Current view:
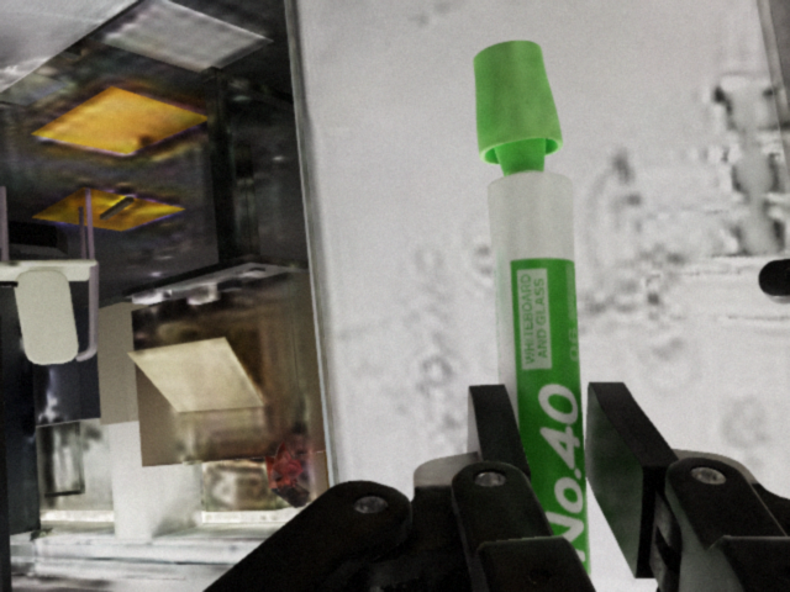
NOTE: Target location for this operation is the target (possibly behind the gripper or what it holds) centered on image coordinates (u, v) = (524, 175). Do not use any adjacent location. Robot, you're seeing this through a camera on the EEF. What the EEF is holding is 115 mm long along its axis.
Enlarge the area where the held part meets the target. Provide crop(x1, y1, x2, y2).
crop(460, 120, 640, 300)
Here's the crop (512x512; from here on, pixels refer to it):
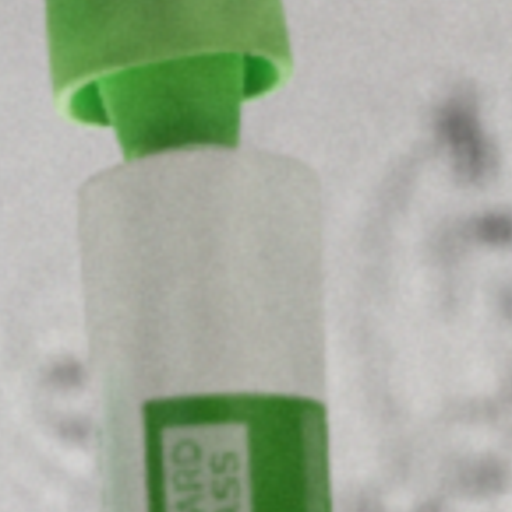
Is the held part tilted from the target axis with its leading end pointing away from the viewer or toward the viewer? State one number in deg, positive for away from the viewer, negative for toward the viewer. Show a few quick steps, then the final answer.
If it were straight, the held part would be seen about 76° from end-on
It's seen about 74° from end-on
Its rear end leans 76 - 74 = 2° toward the viewer, so its leading end points away from the viewer
Final answer: +2
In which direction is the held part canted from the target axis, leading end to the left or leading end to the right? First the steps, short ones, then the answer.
Leading end at (196, 182)
20 mm back along its center line: (209, 438)
If it were straight, that would be at (232, 437)
The difference has a component of 22.7 px to the left
At about 13.55 px/mm, that's 22.7 / 13.55 = 1.7 mm
Its rear end leans asin(1.7 / 20) = 5° that way, so its leading end points to the right
Final answer: Right
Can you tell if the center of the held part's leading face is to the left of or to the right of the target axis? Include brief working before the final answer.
Leading end at (196, 182), target at (182, 157)
Gap along the axis ≈ 2.8 mm
Pushed straight on, it lands at (191, 147)
Its miss has a component of 10.5 px to the right
Scale that way ≈ 13.2 px/mm
Offset = 10.5 / 13.2 = 0.8 mm
Final answer: Right
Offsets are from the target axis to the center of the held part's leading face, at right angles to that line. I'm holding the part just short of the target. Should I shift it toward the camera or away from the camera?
I should shift it away from the camera.
